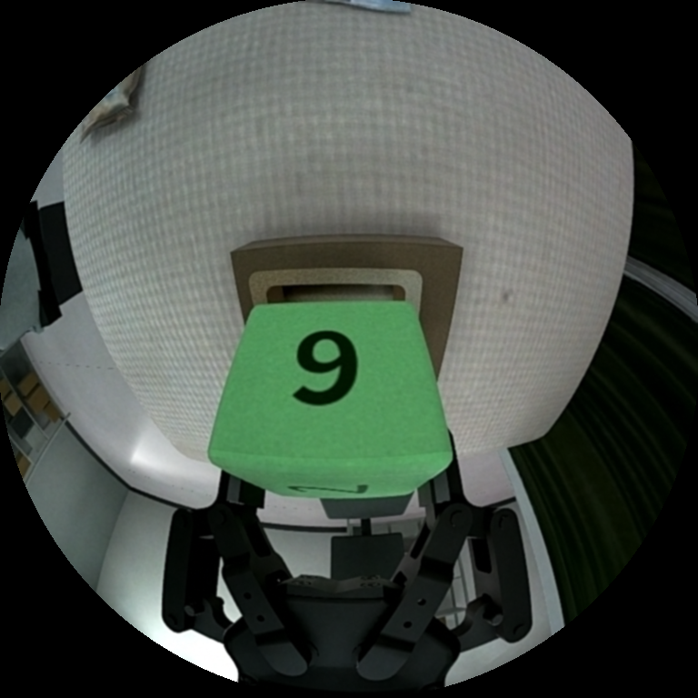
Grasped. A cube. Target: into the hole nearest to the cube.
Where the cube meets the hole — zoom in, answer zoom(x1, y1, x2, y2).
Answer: zoom(130, 200, 530, 600)
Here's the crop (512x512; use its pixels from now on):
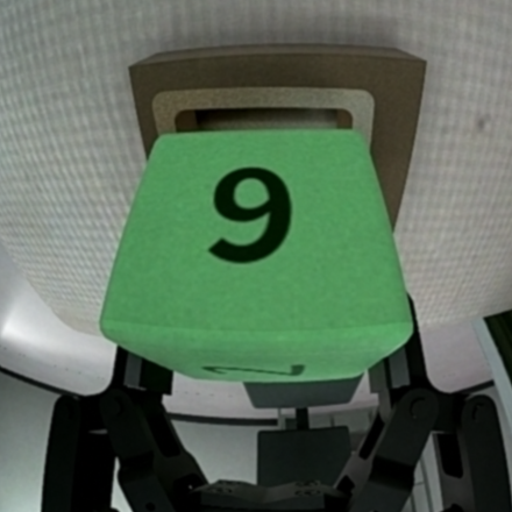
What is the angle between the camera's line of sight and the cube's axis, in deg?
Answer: 50
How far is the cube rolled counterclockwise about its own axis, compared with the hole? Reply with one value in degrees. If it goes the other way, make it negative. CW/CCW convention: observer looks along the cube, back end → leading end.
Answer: 1
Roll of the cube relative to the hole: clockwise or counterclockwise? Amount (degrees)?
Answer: 1 deg counterclockwise
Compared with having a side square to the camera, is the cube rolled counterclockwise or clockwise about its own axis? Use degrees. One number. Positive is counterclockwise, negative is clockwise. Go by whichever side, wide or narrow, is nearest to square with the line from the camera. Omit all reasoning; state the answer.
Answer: 5
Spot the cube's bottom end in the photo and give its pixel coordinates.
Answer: (265, 193)
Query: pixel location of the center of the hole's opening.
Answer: (266, 183)
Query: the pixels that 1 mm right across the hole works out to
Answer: 2.1
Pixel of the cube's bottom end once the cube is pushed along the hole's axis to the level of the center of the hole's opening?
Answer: (266, 173)
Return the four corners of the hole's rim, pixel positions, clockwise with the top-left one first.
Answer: (173, 110), (356, 105), (341, 240), (199, 243)
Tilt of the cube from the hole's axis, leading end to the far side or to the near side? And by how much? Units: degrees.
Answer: 16 deg to the near side
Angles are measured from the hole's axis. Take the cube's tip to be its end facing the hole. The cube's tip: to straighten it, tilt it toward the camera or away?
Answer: Away, by 16°.
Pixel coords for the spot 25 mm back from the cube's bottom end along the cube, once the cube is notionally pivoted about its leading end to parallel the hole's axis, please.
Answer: (264, 232)
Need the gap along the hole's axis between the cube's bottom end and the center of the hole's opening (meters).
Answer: 0.016
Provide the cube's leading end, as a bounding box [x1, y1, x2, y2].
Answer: [157, 123, 365, 239]
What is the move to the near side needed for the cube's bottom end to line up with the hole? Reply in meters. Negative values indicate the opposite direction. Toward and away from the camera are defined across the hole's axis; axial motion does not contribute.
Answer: -0.005
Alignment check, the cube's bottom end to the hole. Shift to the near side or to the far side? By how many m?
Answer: 0.005 m to the far side
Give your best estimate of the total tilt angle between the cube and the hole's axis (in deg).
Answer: 16
